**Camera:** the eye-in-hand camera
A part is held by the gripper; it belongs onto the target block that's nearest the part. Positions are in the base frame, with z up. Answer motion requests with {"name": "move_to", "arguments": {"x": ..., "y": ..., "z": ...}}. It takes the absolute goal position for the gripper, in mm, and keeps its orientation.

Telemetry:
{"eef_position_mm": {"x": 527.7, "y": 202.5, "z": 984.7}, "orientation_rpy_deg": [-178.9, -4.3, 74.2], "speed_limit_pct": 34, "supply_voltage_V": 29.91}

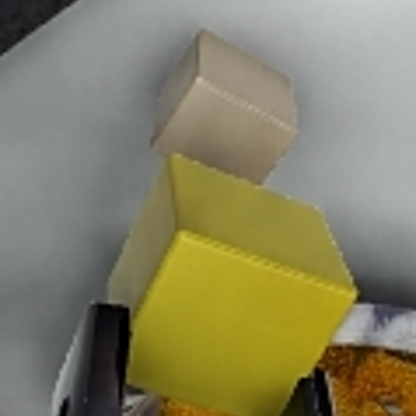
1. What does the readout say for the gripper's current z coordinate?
984.7 mm

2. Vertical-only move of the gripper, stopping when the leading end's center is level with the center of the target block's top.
{"name": "move_to", "arguments": {"x": 527.7, "y": 202.5, "z": 942.3}}

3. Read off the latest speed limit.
34%

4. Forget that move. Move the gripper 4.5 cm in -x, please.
{"name": "move_to", "arguments": {"x": 482.7, "y": 202.5, "z": 984.7}}
